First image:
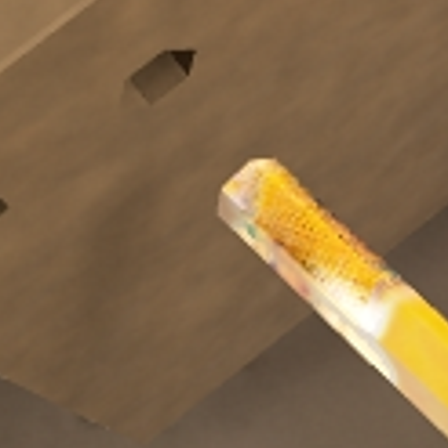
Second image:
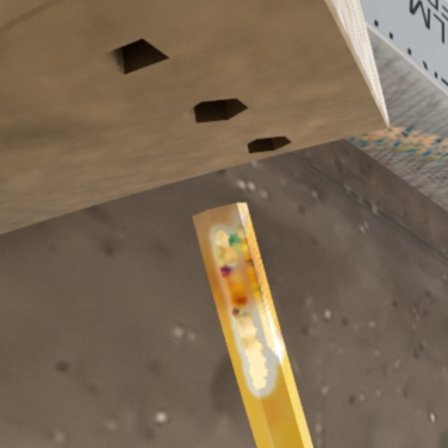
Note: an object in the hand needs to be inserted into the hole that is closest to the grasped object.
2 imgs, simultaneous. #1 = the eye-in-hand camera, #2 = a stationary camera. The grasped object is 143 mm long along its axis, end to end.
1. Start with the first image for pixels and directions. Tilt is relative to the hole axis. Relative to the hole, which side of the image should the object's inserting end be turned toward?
Right
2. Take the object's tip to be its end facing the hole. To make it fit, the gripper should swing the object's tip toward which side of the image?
Right
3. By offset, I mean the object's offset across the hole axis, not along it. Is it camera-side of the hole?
No.
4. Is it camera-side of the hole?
No.
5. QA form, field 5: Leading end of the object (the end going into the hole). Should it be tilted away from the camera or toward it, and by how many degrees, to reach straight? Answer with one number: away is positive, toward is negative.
-3°
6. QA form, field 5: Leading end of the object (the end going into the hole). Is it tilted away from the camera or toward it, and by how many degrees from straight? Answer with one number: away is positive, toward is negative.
3°
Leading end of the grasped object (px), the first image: x=245, y=185
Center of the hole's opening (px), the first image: x=157, y=78
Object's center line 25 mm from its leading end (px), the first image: x=410, y=344
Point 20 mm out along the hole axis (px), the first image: x=270, y=219
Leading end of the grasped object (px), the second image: x=219, y=209
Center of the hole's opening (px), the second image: x=215, y=111
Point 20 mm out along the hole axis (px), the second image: x=236, y=242
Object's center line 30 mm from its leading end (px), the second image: x=273, y=407
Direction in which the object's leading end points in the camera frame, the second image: [-0.26, -0.97, 0.00]
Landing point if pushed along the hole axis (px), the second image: x=204, y=114
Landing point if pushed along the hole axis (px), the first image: x=162, y=83
